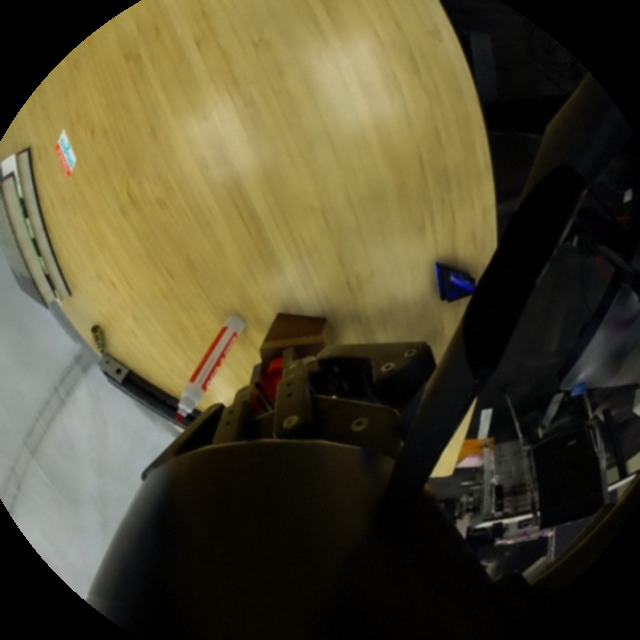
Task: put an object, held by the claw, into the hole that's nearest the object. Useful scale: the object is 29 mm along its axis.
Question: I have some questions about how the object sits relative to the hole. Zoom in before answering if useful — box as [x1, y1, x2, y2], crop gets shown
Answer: [250, 330, 350, 430]
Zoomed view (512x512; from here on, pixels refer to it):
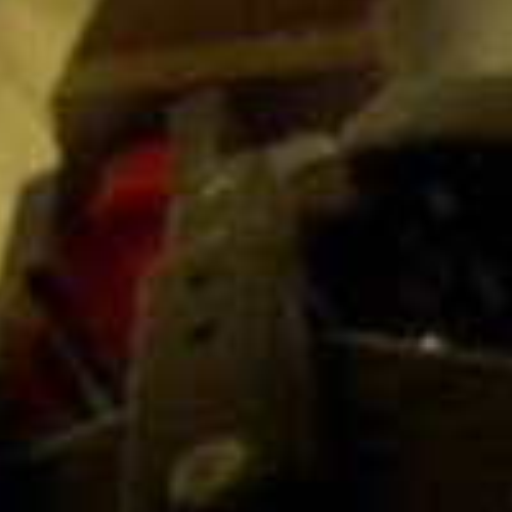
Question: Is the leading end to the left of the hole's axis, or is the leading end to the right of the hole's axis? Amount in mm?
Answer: left, 0.3 mm
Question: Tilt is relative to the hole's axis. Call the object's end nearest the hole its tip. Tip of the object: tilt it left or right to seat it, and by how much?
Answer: Right by 3°
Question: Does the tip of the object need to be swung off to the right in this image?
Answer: Yes.
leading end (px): (157, 191)
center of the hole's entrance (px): (160, 188)
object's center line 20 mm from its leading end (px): (158, 250)
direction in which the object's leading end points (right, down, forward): [-0.15, -0.19, 0.97]
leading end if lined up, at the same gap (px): (160, 191)
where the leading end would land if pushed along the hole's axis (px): (158, 188)
